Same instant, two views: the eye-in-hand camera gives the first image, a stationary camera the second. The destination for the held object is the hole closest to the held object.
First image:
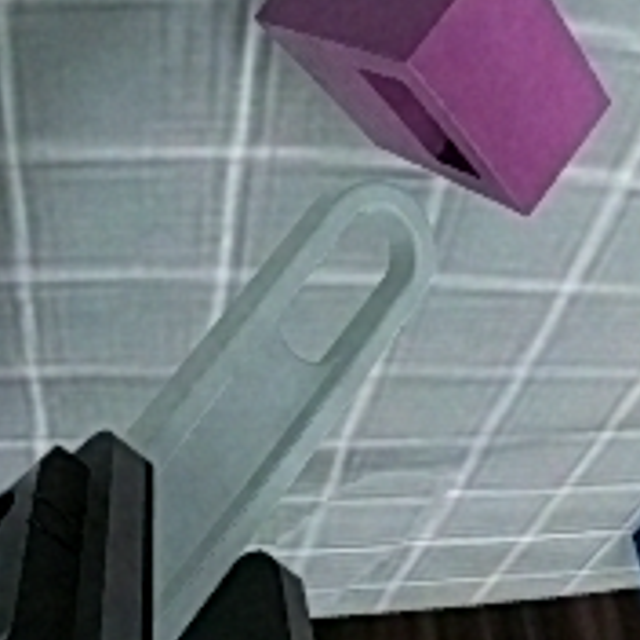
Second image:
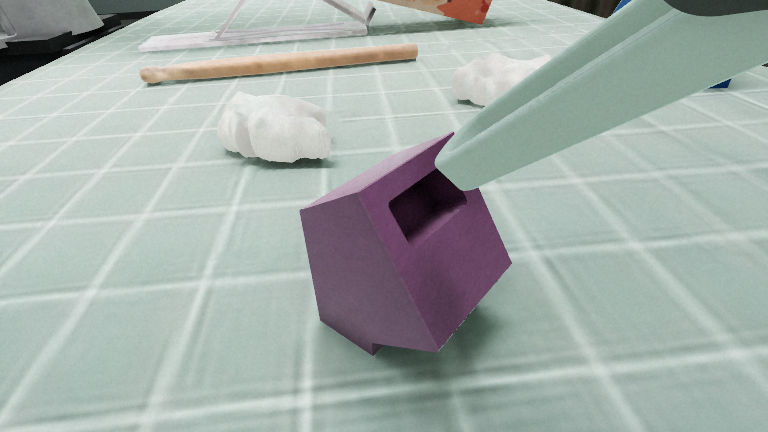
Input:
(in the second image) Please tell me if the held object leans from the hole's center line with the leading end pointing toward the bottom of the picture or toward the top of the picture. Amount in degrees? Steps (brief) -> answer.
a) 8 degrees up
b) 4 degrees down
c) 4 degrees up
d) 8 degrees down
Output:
Leading end at [455, 159]
30 mm back along its center line: [572, 90]
If it were straight, that would be at [599, 113]
The difference has a component of 26.8 px toward the top of the picture
At about 6.46 px/mm, that's 26.8 / 6.46 = 4.1 mm
Its back end leans asin(4.1 / 30) = 8° that way, so its leading end points toward the bottom of the picture
Answer: d
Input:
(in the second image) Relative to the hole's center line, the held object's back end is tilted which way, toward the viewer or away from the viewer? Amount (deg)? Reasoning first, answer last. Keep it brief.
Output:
If it were straight, the held object would be seen about 52° from end-on
It's seen about 42° from end-on
Its back end leans 52 - 42 = 10° toward the viewer, so its leading end points away from the viewer
Answer: toward, 10 degrees
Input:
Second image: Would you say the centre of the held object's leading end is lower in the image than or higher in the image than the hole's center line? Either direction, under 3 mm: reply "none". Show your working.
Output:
Leading end at [455, 159], hole at [431, 203]
Gap along the axis ≈ 12.3 mm
Pushed straight in, it lands at [415, 172]
Its miss has a component of 34.1 px toward the top of the picture
Scale that way ≈ 4.2 px/mm
Offset = 34.1 / 4.2 = 8.1 mm
Answer: higher
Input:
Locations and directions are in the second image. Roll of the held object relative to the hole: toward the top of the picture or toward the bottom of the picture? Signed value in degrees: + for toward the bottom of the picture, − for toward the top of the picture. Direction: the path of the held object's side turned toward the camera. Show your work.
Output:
Across its leading end, its midline runs from [442, 145] to [467, 172]
Matched to the hole, that would run from [445, 143] to [465, 175]
So it's rolled about 14° toward the bottom of the picture
Answer: 14
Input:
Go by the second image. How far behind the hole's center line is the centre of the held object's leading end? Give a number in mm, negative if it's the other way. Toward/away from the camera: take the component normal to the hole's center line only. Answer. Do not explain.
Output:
-2.4
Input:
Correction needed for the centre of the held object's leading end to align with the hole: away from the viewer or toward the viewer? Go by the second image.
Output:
away
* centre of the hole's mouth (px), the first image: [420, 123]
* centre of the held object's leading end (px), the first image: [406, 201]
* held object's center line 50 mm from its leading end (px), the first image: [196, 477]
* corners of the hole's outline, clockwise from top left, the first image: [352, 64], [403, 81], [484, 182], [434, 159]
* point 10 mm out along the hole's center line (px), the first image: [382, 173]
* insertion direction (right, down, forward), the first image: [0.61, -0.78, -0.16]
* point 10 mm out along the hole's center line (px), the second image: [463, 195]
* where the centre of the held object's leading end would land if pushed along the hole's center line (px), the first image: [455, 137]
